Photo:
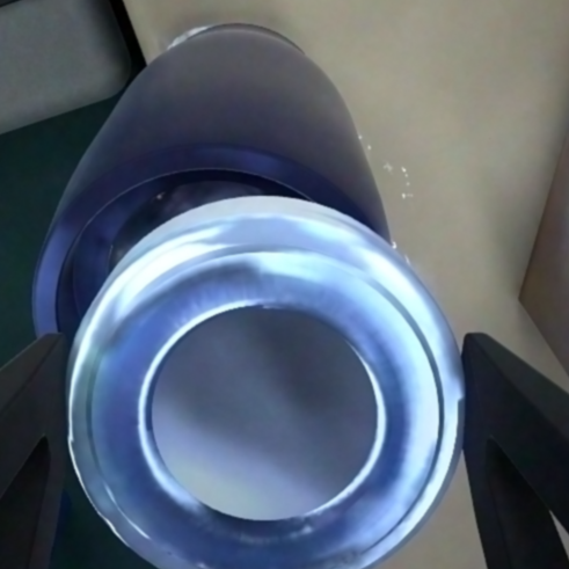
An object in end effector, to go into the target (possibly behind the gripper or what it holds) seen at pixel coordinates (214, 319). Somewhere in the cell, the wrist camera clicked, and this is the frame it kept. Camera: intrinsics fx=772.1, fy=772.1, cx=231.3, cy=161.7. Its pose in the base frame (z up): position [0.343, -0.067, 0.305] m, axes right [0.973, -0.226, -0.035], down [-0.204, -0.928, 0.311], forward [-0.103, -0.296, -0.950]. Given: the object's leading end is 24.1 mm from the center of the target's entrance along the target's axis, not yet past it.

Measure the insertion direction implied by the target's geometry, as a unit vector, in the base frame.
[0.00, 0.00, -1.00]
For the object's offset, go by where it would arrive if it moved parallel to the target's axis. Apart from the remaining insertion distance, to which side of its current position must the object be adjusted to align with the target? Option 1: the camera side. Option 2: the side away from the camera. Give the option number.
2
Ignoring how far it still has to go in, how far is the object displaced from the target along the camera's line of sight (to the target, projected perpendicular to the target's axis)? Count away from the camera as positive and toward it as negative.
-4.0 mm
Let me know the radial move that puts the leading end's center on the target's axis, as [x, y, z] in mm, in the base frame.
[-9.9, -1.4, 0.0]
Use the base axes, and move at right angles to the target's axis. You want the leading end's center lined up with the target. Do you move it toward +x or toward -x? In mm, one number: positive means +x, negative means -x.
-9.9
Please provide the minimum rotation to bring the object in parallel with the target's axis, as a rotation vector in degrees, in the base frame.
[9, -3, 0]
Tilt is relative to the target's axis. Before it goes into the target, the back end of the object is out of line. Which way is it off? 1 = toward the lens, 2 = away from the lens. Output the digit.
1
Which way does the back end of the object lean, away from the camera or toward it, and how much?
Toward the camera, 10 degrees.
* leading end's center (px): [262, 375]
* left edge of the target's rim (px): [55, 310]
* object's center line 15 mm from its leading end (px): [264, 418]
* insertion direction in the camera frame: [0.04, -0.31, 0.95]
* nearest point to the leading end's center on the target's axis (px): [205, 392]
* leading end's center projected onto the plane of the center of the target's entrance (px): [262, 303]
